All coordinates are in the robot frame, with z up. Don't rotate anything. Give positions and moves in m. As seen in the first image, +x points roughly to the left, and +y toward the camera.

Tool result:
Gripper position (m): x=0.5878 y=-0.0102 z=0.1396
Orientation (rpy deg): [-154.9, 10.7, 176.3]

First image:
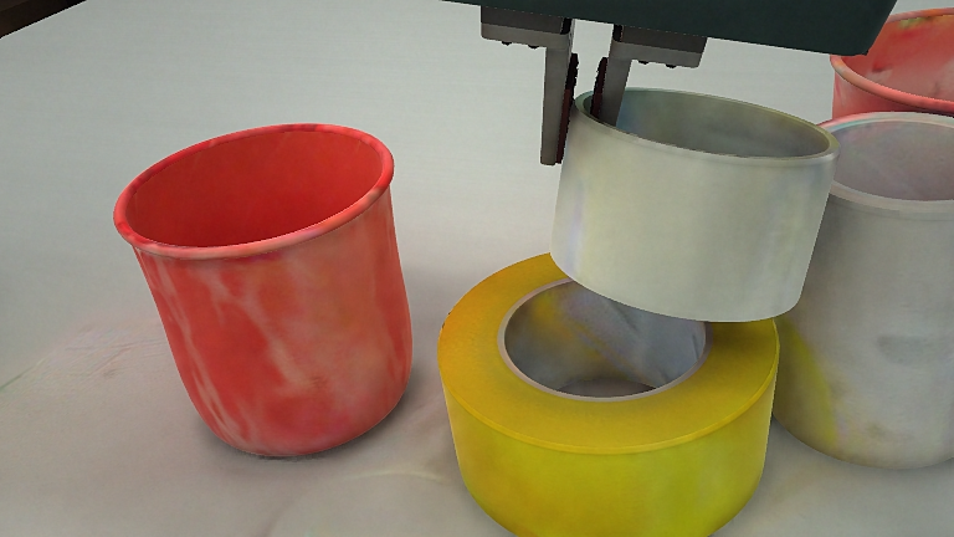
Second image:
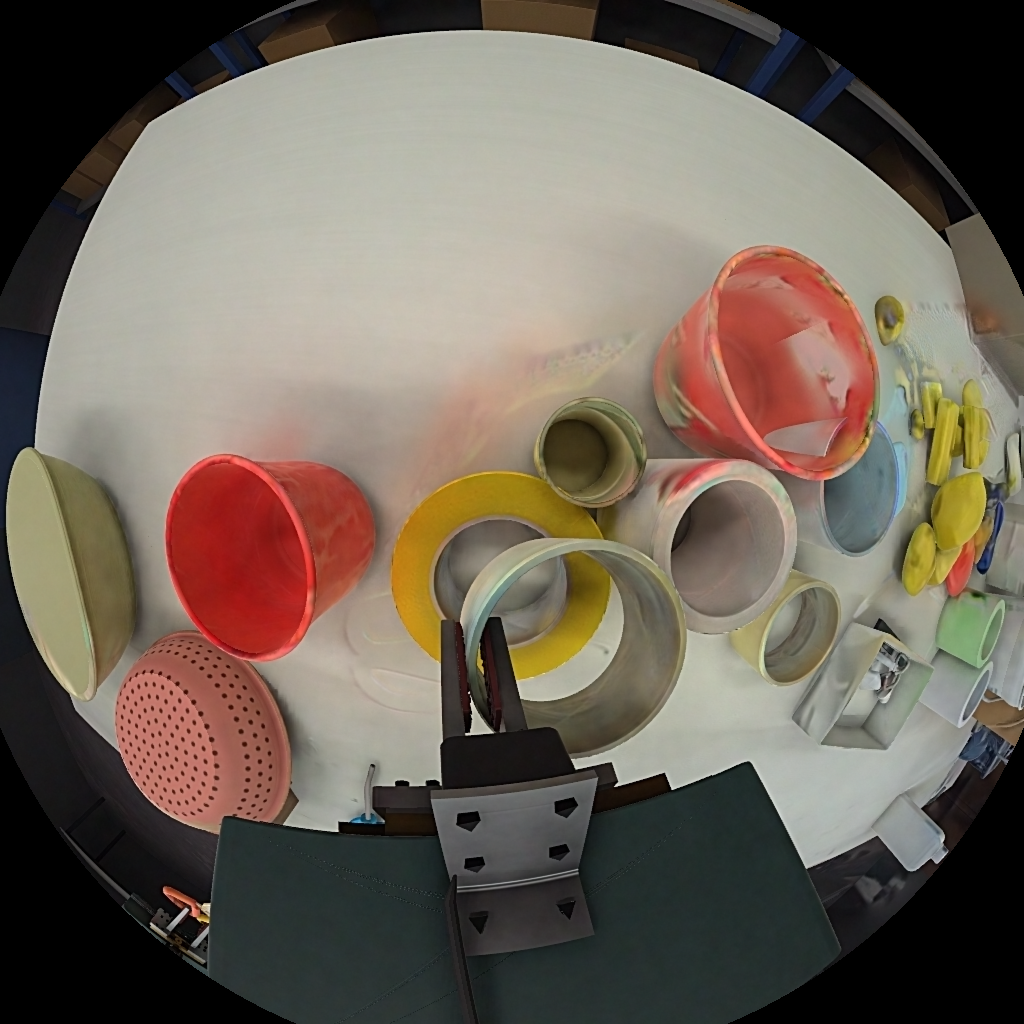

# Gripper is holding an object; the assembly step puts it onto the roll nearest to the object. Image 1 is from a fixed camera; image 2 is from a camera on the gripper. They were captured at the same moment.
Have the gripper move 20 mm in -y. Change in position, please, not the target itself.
x=0.0000 y=-0.0200 z=0.0000
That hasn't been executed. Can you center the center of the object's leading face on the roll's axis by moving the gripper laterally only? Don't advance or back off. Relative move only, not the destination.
x=0.0260 y=-0.0113 z=0.0000
